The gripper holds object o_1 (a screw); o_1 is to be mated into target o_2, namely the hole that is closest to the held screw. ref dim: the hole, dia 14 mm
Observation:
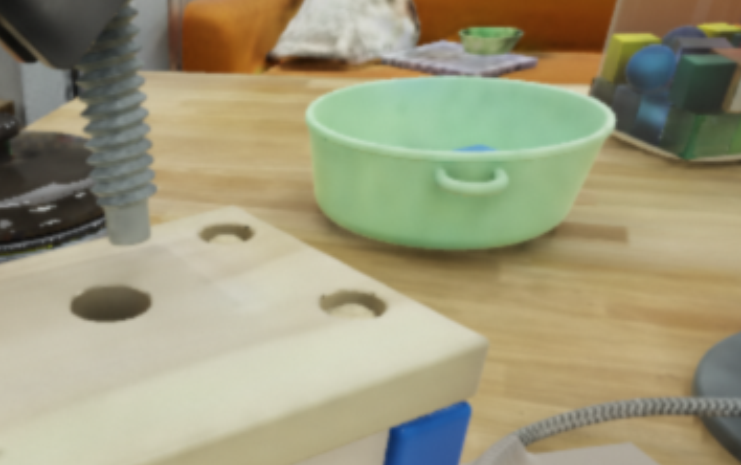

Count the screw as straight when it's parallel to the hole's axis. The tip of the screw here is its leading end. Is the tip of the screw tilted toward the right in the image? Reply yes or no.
yes
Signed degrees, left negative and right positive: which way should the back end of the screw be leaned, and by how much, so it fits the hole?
+5°
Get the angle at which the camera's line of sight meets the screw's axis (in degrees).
75
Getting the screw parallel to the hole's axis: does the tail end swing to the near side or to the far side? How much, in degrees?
7° to the near side
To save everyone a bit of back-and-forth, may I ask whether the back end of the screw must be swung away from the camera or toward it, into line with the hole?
Toward
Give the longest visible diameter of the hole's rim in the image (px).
81
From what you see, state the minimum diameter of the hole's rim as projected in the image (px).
37
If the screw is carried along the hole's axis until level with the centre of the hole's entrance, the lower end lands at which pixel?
[131, 283]
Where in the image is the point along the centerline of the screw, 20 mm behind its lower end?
[115, 119]
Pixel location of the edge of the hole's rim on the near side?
[110, 321]
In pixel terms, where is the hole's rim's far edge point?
[109, 284]
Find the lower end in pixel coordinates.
[130, 240]
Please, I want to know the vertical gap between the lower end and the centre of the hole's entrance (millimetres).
8.2
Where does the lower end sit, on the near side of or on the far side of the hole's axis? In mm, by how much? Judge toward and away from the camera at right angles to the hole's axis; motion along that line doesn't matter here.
6.8 mm to the far side
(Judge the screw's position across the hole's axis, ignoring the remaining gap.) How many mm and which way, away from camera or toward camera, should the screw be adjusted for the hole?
6.8 mm toward the camera.
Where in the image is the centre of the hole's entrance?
[110, 302]
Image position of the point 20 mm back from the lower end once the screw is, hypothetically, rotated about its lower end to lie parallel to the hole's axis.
[125, 121]
